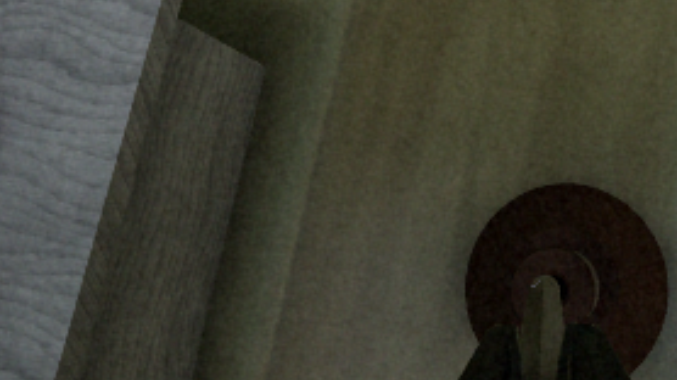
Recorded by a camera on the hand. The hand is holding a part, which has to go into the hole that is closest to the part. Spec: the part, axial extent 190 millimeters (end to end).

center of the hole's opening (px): [551, 290]
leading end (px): [544, 287]
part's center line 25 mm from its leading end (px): [544, 300]
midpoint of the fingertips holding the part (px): [537, 375]
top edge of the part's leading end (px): [544, 274]
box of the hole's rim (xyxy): [534, 272, 568, 309]
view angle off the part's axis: 6 deg

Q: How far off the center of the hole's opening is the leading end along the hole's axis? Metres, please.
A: Can't tell exactly when looking along the axis: about 0.0230 to 0.0490 m. A side view would help.
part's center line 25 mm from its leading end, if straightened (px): [533, 290]

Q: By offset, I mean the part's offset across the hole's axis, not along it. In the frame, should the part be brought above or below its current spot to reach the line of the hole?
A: Below

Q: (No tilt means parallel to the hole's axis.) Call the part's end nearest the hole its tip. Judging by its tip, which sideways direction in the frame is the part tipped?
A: Left

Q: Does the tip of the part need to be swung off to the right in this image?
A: Yes.

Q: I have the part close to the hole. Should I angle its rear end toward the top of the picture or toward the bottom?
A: Top
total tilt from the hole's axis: 7 deg
